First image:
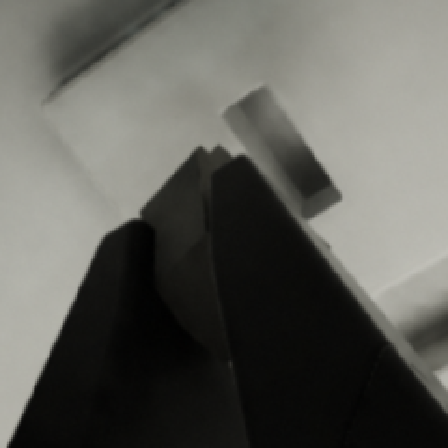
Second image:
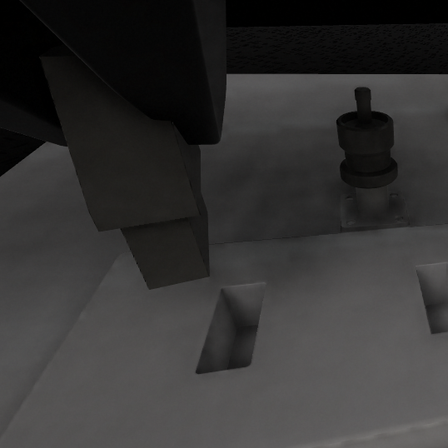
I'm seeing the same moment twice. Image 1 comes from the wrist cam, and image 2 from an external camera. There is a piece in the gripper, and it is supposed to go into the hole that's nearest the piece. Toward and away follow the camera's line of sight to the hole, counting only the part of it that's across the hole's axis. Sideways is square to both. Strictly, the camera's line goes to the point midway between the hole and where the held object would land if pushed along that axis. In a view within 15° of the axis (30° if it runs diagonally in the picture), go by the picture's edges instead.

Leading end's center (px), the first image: [258, 214]
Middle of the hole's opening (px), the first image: [282, 156]
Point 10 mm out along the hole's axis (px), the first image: [274, 178]
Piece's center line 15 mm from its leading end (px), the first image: [236, 257]
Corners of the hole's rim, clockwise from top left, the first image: [219, 112], [264, 82], [343, 198], [299, 225]
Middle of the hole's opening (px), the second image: [234, 322]
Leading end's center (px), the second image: [182, 245]
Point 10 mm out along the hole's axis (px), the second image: [217, 277]
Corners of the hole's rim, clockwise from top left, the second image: [221, 286], [266, 281], [250, 365], [194, 374]
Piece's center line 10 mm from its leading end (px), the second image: [157, 180]
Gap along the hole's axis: 17.4 mm
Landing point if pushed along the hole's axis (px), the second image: [217, 329]
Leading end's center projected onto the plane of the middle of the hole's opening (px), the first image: [273, 172]

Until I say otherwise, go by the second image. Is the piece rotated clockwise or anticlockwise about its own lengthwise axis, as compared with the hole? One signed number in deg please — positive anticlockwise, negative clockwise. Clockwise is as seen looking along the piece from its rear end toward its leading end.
13

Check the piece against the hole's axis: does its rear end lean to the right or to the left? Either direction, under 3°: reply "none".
none

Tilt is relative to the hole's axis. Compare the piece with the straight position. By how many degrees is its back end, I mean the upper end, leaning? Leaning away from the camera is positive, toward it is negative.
+3°

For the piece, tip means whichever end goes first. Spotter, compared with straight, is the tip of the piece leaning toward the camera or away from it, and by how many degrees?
Toward the camera, 3°

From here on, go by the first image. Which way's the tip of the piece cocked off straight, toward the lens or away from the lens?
Away

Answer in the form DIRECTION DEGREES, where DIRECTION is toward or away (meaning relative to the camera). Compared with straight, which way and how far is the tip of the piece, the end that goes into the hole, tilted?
away 2
